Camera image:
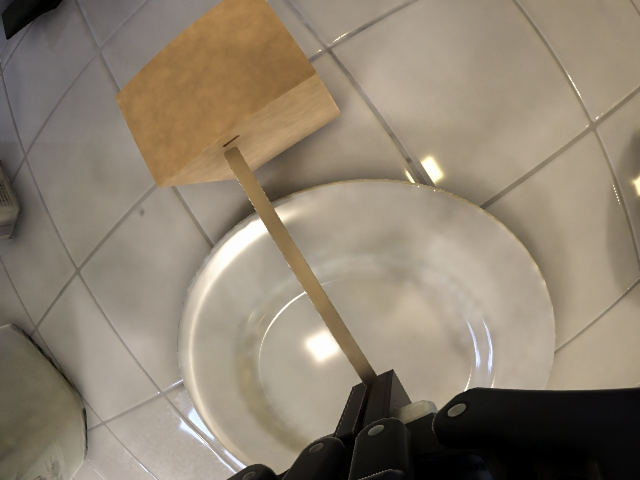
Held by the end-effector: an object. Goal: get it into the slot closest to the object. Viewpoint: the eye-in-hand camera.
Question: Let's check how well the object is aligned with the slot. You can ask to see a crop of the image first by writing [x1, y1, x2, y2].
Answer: [180, 90, 310, 220]
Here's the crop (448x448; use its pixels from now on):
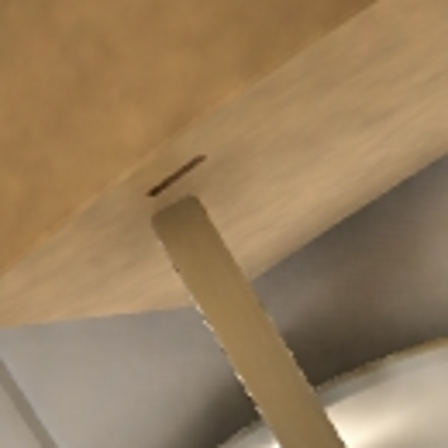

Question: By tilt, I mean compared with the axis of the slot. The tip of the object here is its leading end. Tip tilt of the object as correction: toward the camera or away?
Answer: As correction, the tip should be tilted 6° toward the camera.

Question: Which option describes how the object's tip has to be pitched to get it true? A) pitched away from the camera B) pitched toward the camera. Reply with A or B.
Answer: B

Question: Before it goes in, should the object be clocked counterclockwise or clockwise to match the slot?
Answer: counterclockwise

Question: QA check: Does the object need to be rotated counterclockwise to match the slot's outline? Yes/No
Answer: Yes

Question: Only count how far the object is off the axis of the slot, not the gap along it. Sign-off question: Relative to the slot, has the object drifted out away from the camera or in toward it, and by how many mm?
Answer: Out away from the camera, 5.2 mm

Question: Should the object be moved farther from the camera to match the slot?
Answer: No
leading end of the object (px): (171, 207)
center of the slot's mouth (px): (176, 176)
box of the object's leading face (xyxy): [146, 191, 196, 222]
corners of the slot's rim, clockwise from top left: (144, 195), (199, 154), (208, 157), (154, 196)
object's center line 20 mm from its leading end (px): (271, 380)
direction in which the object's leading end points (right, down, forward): [-0.52, -0.86, 0.01]
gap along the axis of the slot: 0.9 mm
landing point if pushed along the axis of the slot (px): (166, 199)
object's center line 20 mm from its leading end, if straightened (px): (274, 383)
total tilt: 7°
